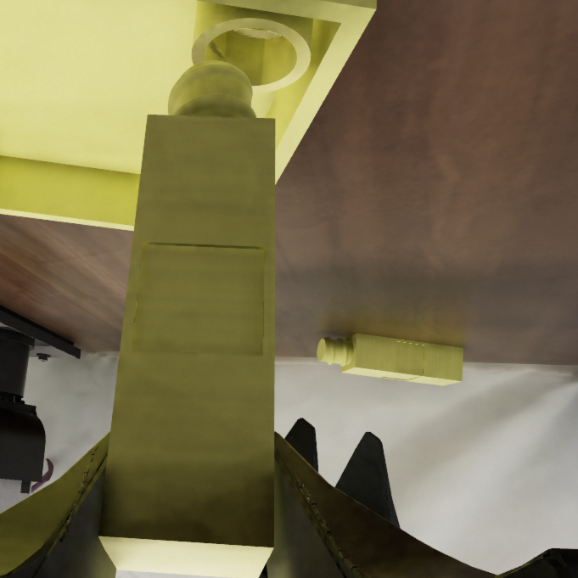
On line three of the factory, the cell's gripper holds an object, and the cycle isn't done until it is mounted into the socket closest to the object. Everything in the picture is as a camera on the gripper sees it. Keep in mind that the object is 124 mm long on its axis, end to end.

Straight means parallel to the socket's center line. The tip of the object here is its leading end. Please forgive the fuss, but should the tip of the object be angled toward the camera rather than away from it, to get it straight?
Yes
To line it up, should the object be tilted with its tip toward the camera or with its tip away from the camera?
Tilt it 17.1° with its tip toward the camera.
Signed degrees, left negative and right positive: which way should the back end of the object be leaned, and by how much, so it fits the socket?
-2.0°
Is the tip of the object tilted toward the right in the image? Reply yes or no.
no
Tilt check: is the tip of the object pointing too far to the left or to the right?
left
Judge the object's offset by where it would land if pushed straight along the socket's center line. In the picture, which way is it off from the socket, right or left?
left
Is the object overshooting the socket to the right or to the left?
left
